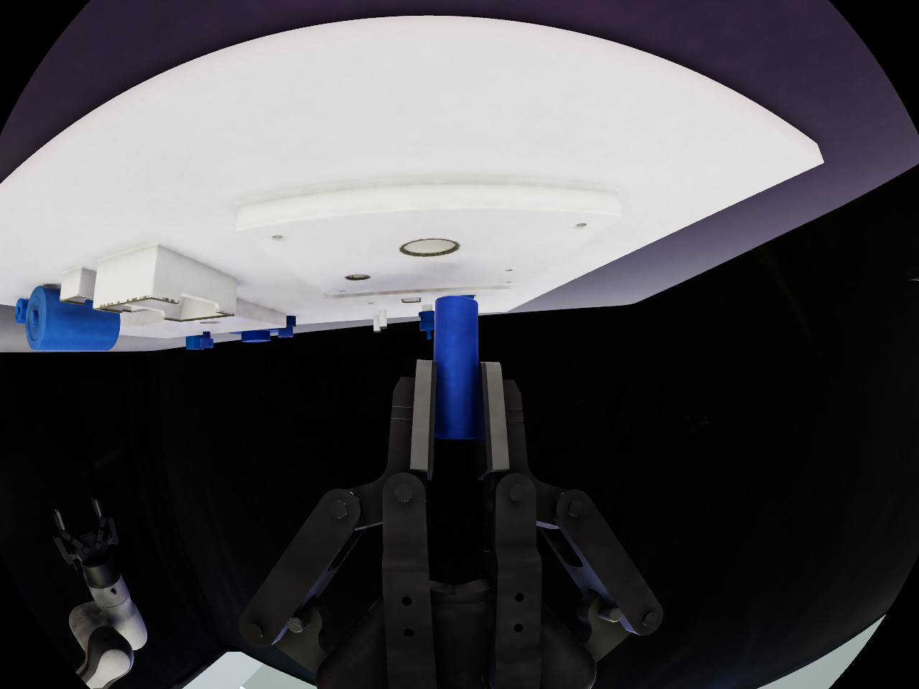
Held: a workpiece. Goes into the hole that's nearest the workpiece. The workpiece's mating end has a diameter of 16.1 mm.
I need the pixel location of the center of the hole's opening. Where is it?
(429, 248)

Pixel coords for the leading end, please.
(456, 300)

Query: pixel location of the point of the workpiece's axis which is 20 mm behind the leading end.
(456, 355)

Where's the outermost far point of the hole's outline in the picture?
(431, 255)

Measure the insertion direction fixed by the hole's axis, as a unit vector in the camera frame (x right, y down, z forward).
[-0.06, -1.00, 0.02]

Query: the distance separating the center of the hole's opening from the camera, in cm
12.1 cm

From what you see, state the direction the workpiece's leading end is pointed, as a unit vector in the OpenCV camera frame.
[0.01, -0.98, 0.18]

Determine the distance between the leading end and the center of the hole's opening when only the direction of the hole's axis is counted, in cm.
1.75

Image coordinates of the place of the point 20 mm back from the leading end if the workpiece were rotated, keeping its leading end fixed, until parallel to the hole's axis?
(460, 355)

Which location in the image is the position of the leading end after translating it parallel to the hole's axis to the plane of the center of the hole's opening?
(453, 254)

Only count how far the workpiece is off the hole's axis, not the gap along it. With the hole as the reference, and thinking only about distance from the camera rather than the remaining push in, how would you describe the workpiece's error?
Further from the camera than the target

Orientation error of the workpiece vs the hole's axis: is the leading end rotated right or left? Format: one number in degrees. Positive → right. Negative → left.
4

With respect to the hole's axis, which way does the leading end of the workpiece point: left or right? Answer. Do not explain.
Right

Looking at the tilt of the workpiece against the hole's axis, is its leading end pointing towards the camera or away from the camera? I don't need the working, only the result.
Away

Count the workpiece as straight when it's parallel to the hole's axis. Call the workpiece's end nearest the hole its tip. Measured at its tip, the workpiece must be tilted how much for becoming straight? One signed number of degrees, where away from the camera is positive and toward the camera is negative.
-9°
